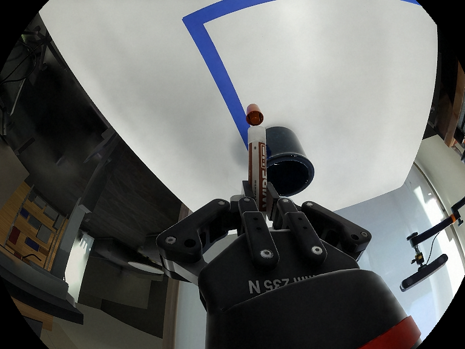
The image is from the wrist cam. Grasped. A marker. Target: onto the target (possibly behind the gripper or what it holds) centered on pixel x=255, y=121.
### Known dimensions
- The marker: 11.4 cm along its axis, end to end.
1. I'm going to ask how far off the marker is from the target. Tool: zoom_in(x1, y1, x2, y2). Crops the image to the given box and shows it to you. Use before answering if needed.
zoom_in(200, 90, 300, 190)
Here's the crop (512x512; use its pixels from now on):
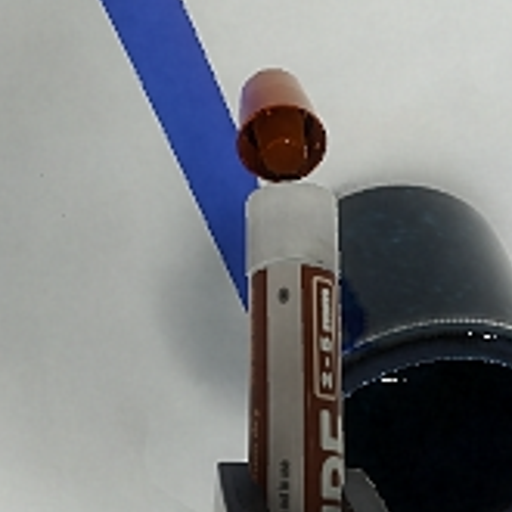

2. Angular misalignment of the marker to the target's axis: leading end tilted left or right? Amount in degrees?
8 degrees right

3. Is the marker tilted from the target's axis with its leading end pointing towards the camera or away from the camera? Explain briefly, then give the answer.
If it were straight, the marker would be seen about 32° from end-on
It's seen about 64° from end-on
Its back end leans 64 - 32 = 32° away from the camera, so its leading end points towards the camera
Answer: Towards

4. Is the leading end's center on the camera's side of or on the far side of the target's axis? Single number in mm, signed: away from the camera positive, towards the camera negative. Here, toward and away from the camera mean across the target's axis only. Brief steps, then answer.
Leading end at (291, 201), target at (284, 158)
Gap along the axis ≈ 5.7 mm
Pushed straight on, it lands at (288, 186)
Its miss has a component of 28.8 px away from the camera
Scale that way ≈ 4.23 px/mm
Offset = 28.8 / 4.23 = 6.8 mm
Answer: 6.8
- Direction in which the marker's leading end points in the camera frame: [0.02, -0.98, 0.19]
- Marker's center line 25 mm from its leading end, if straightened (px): (305, 275)
